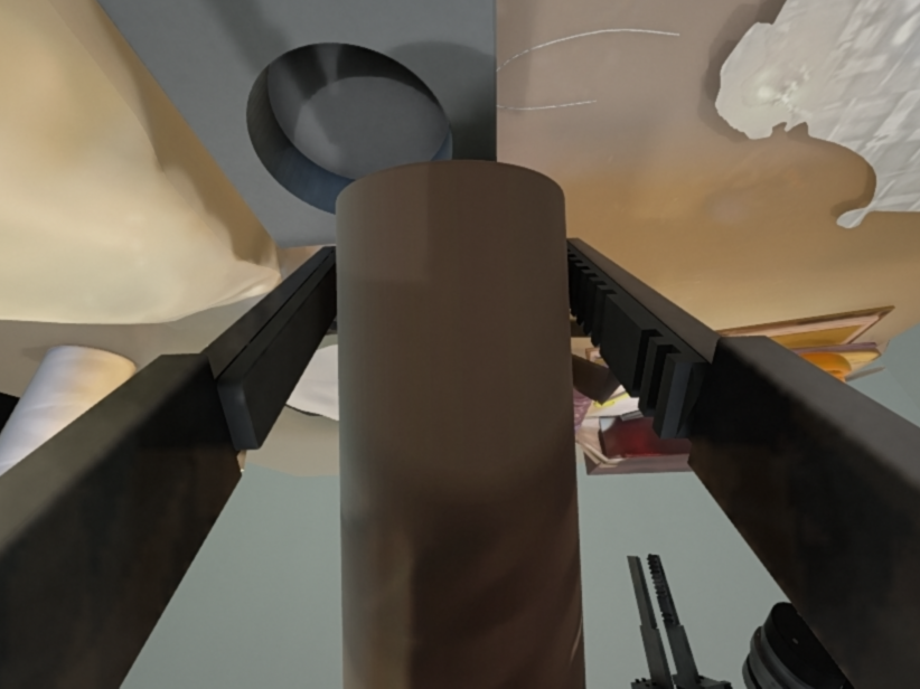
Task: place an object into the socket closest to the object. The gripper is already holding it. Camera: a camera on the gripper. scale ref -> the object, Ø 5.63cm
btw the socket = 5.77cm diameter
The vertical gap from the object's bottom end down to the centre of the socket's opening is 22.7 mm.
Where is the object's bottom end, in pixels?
(449, 206)
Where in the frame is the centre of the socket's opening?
(353, 149)
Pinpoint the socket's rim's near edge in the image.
(351, 44)
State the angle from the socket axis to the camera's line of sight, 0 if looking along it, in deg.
36.9 deg
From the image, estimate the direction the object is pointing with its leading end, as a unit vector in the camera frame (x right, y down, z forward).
[-0.03, -0.98, 0.18]
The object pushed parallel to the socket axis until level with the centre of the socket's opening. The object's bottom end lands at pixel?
(447, 152)
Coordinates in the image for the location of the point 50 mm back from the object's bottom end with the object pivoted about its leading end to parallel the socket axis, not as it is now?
(456, 407)
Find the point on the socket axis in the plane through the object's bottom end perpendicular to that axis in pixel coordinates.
(341, 203)
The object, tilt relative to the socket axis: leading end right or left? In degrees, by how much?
left, 5.2 deg
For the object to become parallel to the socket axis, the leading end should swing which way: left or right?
right
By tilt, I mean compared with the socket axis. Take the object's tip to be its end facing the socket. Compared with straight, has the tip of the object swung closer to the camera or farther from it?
closer
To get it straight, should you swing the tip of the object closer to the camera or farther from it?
farther
